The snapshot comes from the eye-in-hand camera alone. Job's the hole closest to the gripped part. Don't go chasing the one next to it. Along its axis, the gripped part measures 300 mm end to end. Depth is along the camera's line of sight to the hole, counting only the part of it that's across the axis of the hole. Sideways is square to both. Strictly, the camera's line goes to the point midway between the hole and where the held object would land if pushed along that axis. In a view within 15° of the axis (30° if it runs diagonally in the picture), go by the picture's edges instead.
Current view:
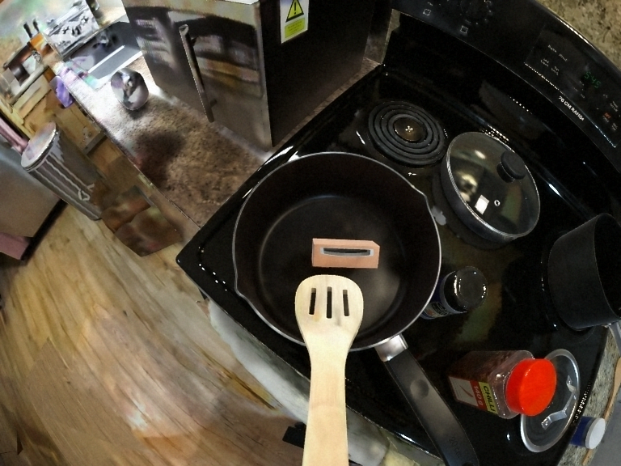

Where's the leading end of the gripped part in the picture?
(329, 276)

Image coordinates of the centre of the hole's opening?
(347, 252)

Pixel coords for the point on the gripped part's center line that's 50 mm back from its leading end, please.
(329, 306)

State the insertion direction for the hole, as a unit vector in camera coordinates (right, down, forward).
[-0.03, -0.15, 0.99]

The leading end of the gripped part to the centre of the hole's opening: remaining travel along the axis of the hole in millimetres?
Unclear from this far: roughly 0 to 16 mm. A closer look would settle it.

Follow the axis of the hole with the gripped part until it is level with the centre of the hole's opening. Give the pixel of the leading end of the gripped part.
(329, 276)

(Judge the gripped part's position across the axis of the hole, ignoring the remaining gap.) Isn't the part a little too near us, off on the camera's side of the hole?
No

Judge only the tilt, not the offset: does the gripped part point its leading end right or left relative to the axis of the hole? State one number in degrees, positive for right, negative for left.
10

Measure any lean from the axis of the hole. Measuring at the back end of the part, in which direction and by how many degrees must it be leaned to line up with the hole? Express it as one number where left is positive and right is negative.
-10°

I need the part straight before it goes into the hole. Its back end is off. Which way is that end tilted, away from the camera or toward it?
Away from the camera.

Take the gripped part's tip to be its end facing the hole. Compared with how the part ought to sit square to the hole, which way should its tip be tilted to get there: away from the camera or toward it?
Away from the camera
